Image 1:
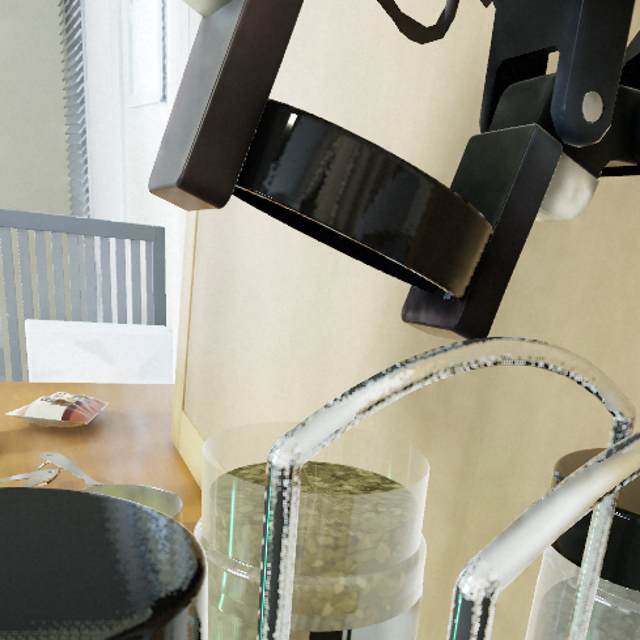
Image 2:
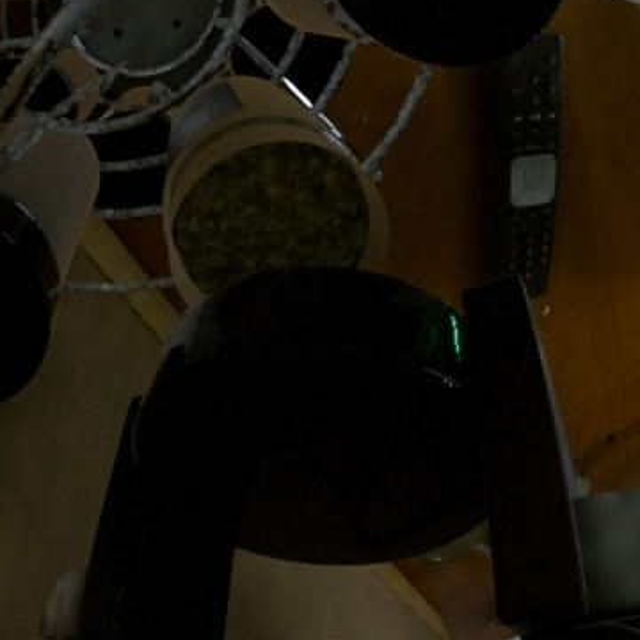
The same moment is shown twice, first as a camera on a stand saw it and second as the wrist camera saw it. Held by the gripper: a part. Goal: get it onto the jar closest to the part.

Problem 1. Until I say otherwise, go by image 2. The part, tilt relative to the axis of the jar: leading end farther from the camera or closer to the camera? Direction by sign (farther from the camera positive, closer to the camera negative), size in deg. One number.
-4
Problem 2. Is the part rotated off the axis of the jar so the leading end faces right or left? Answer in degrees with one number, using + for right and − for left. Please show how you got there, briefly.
Leading end at x=326, y=407
10 mm back along its center line: x=320, y=470
If it were straight, that would be at x=346, y=461
The difference has a component of 27.6 px left
At about 8.42 px/mm, that's 27.6 / 8.42 = 3.3 mm
Its rear end leans asin(3.3 / 10) = 19° that way, so its leading end points right
Final answer: 19
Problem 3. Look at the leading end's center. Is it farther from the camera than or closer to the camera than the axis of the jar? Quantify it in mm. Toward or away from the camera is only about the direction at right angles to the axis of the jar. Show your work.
Image 2: leading end at x=326, y=407, jar at x=275, y=233
Image 1: leading end at x=340, y=244, jar at x=316, y=494
Let g be the gap along the axis, d the offset away from image 2's camera, and s the offset to the right in image 2
s ≈ -2.1 mm
In image 2 it looks 23.1 mm out along the axis: 0.41 g + 0.91 d + 0.02 s = 23.1
In image 1 it looks 42.0 mm out along the axis: 0.93 g + 0.36 d - 0.06 s = 42.0
Solving: g = 42.6 mm, d = 6.2 mm
Final answer: 6.2 mm farther
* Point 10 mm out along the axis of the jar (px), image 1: x=320, y=441
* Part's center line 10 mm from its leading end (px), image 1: x=363, y=185
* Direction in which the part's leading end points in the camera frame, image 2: [0.07, -0.74, 0.67]
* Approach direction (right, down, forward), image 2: [-0.23, -0.61, 0.75]
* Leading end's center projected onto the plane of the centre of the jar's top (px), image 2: x=275, y=264
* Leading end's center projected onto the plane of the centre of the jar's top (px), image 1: x=322, y=482
